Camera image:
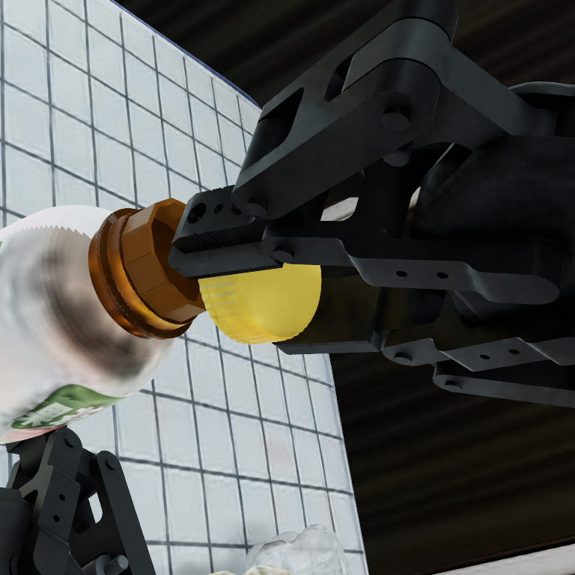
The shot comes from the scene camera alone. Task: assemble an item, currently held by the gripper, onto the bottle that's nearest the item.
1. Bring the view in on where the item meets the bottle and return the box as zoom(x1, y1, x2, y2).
zoom(40, 120, 350, 430)
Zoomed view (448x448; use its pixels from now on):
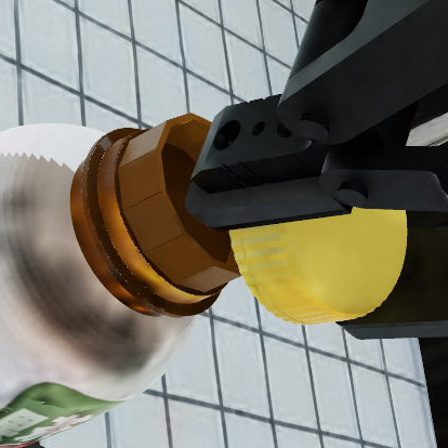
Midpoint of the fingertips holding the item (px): (304, 232)
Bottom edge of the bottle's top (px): (254, 271)
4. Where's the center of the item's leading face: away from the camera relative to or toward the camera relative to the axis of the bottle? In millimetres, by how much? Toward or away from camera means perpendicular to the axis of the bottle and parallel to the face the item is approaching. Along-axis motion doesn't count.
Away, 11.5 mm
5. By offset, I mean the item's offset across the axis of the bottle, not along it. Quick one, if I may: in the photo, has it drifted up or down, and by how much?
Down, 13.0 mm
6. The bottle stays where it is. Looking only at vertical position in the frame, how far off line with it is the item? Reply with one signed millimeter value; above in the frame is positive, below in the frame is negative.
-13.0 mm
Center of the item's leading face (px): (298, 226)
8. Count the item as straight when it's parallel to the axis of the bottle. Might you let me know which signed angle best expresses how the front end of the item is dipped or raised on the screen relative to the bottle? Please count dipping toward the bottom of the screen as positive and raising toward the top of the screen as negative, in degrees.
-11.3°
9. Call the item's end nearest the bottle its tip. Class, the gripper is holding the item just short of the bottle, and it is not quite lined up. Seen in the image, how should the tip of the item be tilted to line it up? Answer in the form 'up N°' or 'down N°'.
down 11.3°
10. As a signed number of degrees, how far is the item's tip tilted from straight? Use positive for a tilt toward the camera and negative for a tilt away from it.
-13.4°
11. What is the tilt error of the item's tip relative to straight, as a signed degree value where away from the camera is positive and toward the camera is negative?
+13.4°
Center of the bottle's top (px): (217, 192)
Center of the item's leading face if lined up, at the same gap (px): (243, 180)
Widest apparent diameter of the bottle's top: 172 px
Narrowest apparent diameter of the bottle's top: 94 px
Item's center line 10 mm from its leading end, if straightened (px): (338, 208)
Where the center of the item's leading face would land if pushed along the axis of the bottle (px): (273, 238)
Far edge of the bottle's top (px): (258, 175)
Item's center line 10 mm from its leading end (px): (335, 221)
